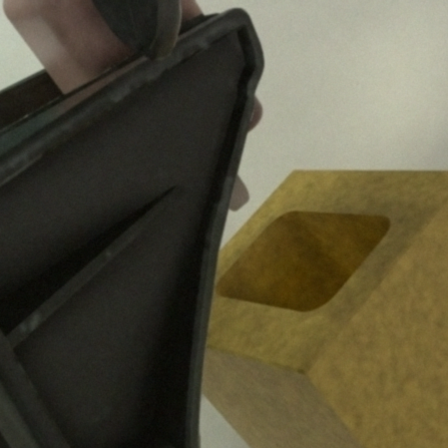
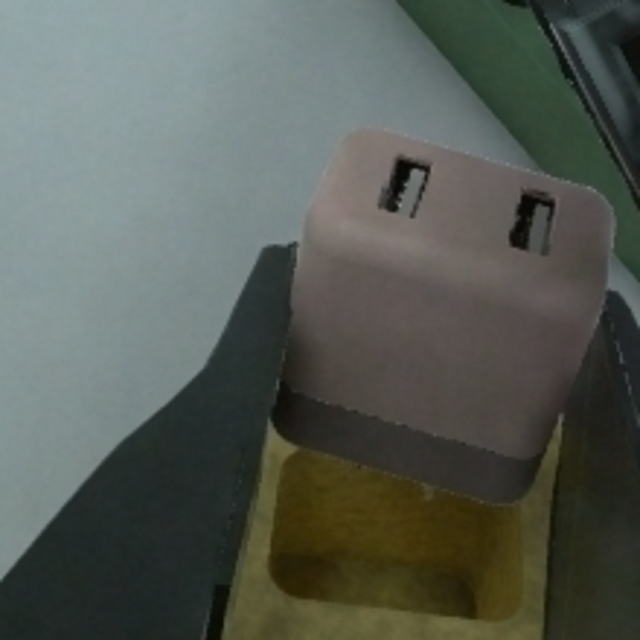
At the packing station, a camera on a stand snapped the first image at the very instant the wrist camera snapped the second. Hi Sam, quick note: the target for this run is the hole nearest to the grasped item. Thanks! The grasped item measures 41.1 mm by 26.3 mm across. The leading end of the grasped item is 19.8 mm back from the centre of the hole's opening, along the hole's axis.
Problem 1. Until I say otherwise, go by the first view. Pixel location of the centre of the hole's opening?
[298, 257]
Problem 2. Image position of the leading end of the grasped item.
[230, 201]
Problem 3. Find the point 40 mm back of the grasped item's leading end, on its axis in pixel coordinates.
[126, 51]
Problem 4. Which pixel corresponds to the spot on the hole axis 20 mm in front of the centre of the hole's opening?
[250, 192]
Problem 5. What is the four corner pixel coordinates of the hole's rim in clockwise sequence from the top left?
[281, 209], [400, 216], [318, 315], [206, 293]
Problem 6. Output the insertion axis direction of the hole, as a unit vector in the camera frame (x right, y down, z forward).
[0.53, 0.70, 0.47]
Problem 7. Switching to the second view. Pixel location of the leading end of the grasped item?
[391, 478]
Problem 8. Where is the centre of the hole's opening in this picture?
[399, 531]
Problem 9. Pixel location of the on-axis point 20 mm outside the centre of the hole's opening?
[421, 466]
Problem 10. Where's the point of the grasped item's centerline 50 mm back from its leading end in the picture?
[453, 261]
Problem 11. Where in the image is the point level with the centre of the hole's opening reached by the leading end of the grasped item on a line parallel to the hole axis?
[371, 543]
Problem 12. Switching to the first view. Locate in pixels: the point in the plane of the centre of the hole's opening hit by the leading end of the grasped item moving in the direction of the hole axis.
[278, 264]
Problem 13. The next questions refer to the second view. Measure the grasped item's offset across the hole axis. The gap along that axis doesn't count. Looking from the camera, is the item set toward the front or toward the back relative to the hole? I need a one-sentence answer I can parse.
It is set toward the front.
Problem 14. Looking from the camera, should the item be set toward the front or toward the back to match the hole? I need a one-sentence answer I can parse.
It should be set toward the back.
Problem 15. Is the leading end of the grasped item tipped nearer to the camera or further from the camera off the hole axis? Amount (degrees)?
Nearer, 2.7 degrees
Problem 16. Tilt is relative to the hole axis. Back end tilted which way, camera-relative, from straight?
Away from the camera.
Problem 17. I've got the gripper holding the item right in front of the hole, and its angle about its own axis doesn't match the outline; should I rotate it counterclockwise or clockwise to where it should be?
Rotate it 11.5° counterclockwise.
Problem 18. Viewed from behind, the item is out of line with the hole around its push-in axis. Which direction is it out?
Clockwise
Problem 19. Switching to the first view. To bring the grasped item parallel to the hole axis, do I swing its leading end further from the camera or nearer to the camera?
Further
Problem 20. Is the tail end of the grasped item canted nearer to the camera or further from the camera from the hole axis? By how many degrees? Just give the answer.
Further, 1.6 degrees
